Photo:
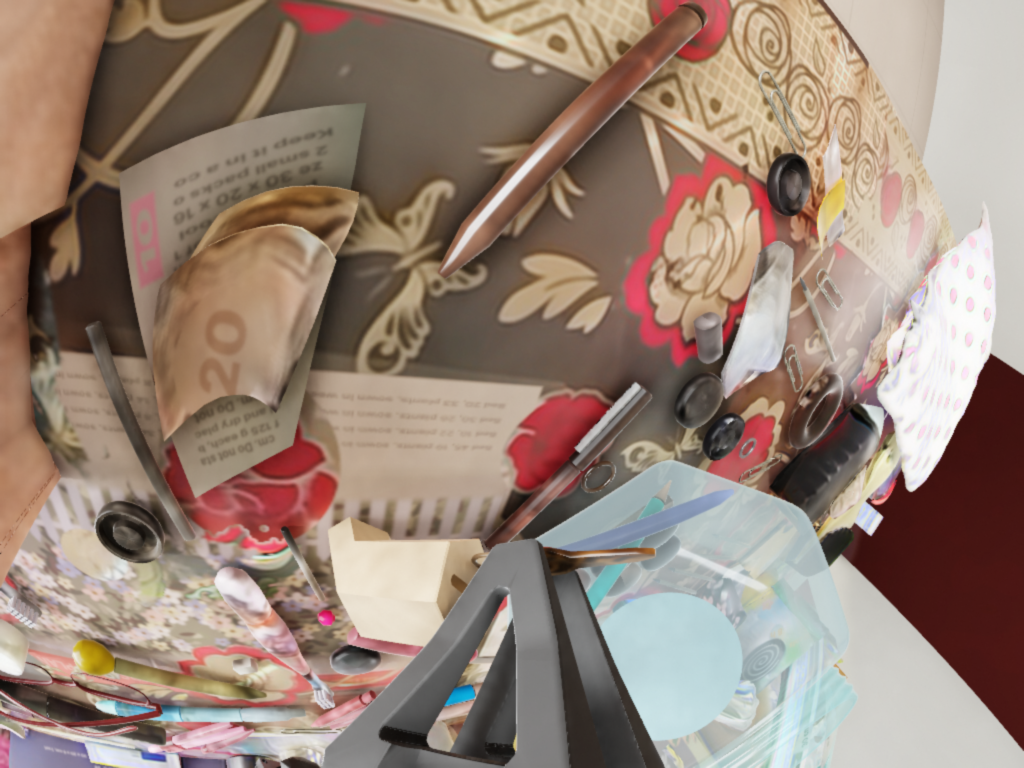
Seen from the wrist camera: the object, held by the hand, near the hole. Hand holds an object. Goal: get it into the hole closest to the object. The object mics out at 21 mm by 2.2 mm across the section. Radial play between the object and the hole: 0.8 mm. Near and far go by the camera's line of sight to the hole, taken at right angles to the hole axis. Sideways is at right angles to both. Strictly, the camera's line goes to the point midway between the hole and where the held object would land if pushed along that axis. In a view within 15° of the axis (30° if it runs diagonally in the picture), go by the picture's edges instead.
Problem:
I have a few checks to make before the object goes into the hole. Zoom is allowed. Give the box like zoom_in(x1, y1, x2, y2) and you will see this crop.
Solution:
zoom_in(430, 370, 730, 670)
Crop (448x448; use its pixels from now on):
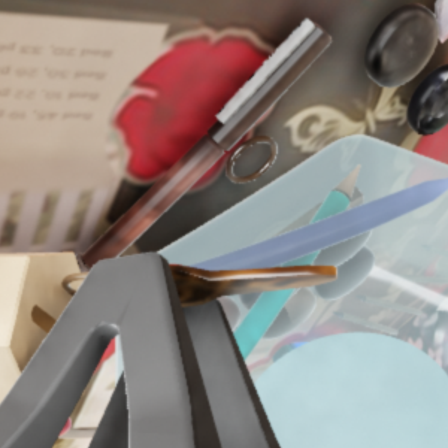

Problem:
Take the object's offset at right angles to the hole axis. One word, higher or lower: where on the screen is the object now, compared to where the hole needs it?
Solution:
higher

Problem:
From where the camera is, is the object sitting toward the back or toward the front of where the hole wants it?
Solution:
back

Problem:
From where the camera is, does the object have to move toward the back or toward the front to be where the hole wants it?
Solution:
front

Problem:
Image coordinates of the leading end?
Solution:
(65, 289)

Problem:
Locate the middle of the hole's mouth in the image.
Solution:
(58, 331)

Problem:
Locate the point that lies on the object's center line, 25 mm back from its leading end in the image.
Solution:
(180, 286)

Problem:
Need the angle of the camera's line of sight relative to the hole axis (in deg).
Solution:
61

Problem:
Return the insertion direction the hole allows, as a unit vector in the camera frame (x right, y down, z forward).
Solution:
[-0.92, 0.18, 0.35]

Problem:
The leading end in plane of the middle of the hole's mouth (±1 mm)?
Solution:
Yes

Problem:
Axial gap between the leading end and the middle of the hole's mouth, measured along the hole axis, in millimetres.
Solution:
0.3 mm

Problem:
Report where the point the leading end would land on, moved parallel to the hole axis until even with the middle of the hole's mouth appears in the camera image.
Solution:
(64, 289)

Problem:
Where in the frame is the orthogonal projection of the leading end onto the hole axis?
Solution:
(59, 331)
